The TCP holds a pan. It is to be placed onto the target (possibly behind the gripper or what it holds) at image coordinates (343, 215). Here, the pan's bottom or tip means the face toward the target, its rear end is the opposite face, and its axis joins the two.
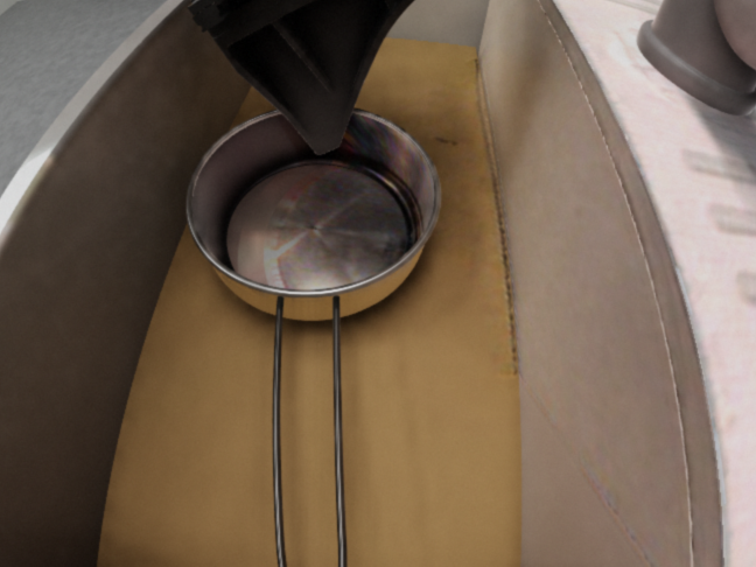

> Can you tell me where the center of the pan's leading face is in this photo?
(315, 229)

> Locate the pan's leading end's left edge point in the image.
(220, 237)

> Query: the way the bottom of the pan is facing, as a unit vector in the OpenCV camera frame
[-0.10, 0.60, 0.79]

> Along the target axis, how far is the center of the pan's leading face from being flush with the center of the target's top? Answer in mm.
2.4 mm

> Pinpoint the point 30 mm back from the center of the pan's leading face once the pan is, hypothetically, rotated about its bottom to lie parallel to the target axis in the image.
(309, 182)

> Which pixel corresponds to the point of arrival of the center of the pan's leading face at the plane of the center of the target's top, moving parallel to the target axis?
(316, 233)

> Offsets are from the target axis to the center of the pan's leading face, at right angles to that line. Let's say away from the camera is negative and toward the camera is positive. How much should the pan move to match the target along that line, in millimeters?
-8.5 mm

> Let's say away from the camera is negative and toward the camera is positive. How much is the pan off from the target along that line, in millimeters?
+8.5 mm

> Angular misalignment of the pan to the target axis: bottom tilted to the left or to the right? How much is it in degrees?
left, 2 deg
